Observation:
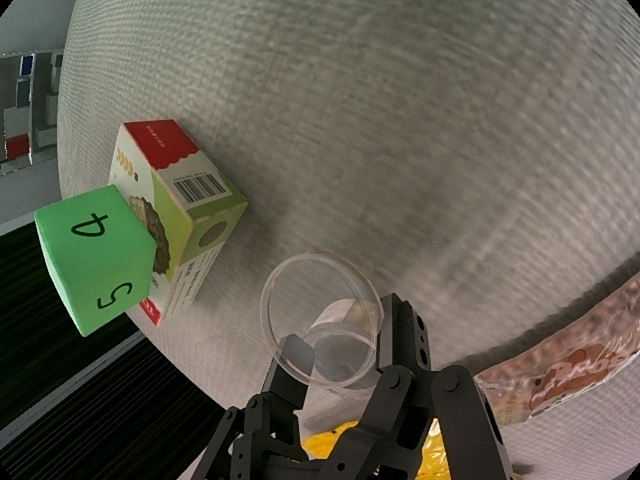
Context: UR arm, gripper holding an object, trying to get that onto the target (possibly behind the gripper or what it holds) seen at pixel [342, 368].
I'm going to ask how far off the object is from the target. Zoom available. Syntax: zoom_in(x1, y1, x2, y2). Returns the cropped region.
zoom_in(150, 100, 520, 470)
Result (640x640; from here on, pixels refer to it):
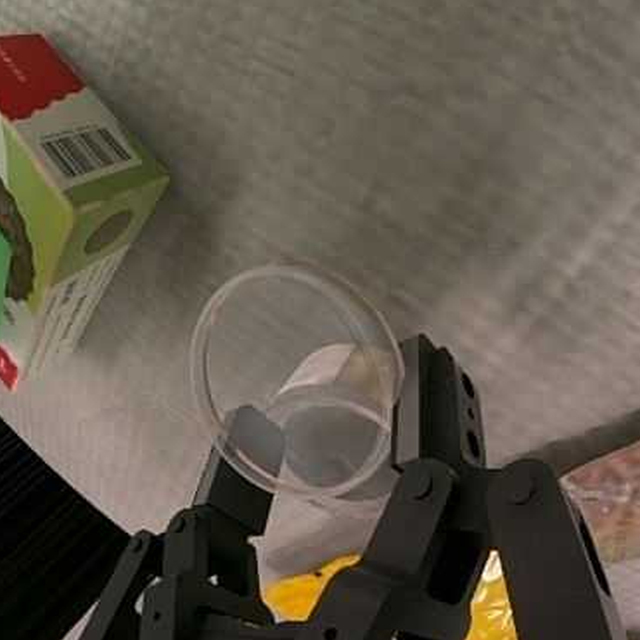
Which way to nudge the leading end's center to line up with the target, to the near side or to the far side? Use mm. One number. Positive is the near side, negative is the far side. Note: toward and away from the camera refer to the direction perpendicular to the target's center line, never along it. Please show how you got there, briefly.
Leading end at [292, 382], target at [332, 465]
Gap along the axis ≈ 12.1 mm
Pushed straight on, it lands at [310, 357]
Its miss has a component of 82.9 px to the near side
Scale that way ≈ 2.2 px/mm
Offset = 82.9 / 2.2 = 37.7 mm
Final answer: -37.7
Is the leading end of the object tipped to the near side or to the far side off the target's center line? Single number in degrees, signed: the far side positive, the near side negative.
16
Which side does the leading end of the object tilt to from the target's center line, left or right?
Right
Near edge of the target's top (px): [369, 412]
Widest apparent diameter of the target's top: 178 px
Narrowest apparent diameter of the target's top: 110 px
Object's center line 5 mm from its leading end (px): [281, 386]
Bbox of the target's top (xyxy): [252, 396, 420, 519]
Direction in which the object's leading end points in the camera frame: [0.54, 0.02, 0.84]
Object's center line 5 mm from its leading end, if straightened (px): [284, 393]
